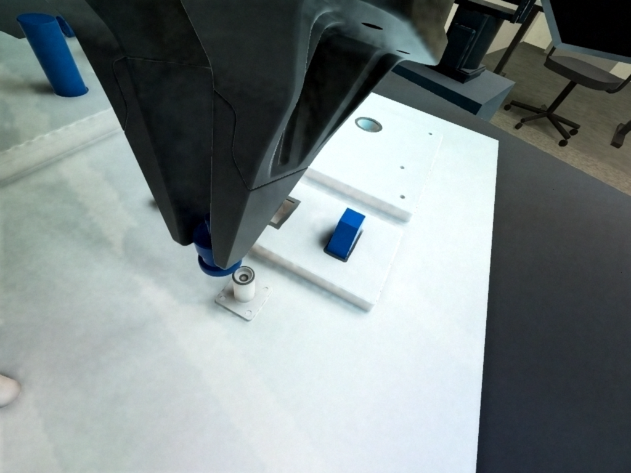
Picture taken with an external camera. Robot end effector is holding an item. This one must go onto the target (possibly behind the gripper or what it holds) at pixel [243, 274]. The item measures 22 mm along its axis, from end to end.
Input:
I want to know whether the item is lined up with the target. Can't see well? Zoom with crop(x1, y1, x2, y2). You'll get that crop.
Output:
crop(160, 190, 270, 300)
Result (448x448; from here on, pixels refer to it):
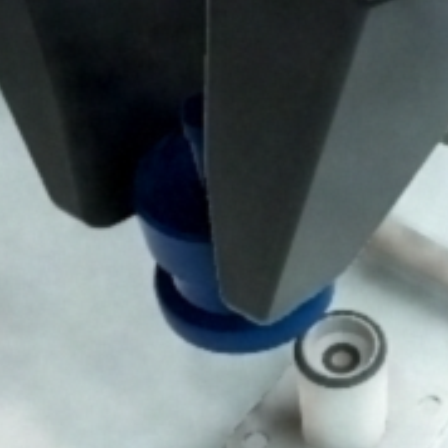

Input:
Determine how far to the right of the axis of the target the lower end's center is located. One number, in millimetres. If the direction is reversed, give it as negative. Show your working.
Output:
Lower end at (249, 288), target at (340, 345)
Gap along the axis ≈ 8.0 mm
Pushed straight on, it lands at (257, 337)
Its miss has a component of 82.2 px to the left
Scale that way ≈ 11.33 px/mm
Offset = 82.2 / 11.33 = 7.3 mm
Answer: -7.3

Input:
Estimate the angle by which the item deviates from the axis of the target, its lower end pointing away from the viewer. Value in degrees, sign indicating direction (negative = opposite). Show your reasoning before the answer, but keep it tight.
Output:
If it were straight, the item would be seen about 35° from end-on
It's seen about 38° from end-on
Its back end leans 38 - 35 = 3° away from the viewer, so its lower end points toward the viewer
Answer: -3

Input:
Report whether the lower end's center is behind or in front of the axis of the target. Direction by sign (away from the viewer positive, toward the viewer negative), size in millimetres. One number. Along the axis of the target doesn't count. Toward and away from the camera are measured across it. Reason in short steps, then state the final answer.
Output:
Lower end at (249, 288), target at (340, 345)
Gap along the axis ≈ 8.0 mm
Pushed straight on, it lands at (257, 337)
Its miss has a component of 19.3 px away from the viewer
Scale that way ≈ 9.18 px/mm
Offset = 19.3 / 9.18 = 2.1 mm
Answer: 2.1

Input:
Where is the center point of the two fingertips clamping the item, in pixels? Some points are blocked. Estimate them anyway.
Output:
(227, 248)

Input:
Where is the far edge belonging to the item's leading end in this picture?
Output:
(245, 224)

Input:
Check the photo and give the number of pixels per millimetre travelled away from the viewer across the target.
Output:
9.2

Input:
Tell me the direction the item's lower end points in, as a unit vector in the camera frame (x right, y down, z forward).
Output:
[-0.10, 0.67, 0.74]

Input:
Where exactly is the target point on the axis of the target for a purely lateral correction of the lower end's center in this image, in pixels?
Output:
(338, 298)
